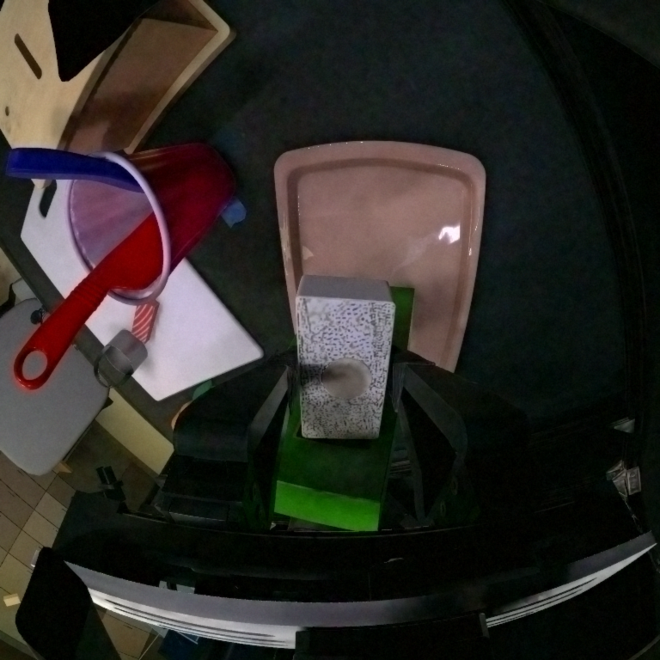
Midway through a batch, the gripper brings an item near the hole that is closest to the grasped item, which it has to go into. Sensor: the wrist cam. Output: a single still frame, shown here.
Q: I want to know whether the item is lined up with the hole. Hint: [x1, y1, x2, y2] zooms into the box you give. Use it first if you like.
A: [210, 270, 440, 500]
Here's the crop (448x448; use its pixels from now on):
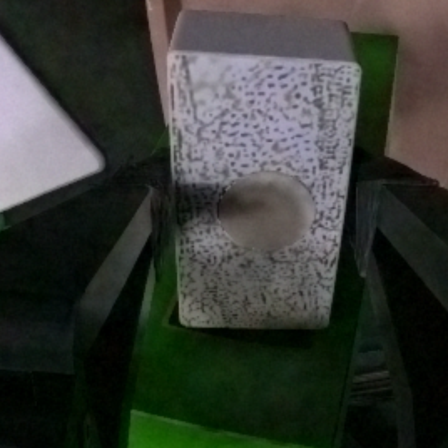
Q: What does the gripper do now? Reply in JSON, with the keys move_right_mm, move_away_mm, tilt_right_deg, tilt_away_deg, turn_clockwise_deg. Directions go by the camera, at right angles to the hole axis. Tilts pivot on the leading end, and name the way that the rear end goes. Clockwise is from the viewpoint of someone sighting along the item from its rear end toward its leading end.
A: {"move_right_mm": -1.7, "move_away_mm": 0.7, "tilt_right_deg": -6, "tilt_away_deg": -7, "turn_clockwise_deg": 14}
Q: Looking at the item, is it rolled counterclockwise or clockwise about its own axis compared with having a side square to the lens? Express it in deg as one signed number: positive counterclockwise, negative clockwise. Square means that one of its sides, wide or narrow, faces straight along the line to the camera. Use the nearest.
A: 1
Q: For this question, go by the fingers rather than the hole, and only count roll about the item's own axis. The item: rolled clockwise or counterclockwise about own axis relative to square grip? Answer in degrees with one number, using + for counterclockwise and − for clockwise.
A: -2
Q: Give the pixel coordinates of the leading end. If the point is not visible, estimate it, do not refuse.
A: (254, 298)
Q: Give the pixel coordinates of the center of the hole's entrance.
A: (248, 303)
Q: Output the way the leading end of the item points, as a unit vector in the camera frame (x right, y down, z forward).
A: [-0.01, 0.86, 0.50]
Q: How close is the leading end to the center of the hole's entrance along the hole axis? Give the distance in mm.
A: 2.9 mm
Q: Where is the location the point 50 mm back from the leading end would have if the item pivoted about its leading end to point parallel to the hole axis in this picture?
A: (239, 148)
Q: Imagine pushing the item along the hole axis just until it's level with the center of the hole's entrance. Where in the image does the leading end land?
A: (255, 304)
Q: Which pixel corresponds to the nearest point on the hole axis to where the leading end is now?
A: (247, 296)
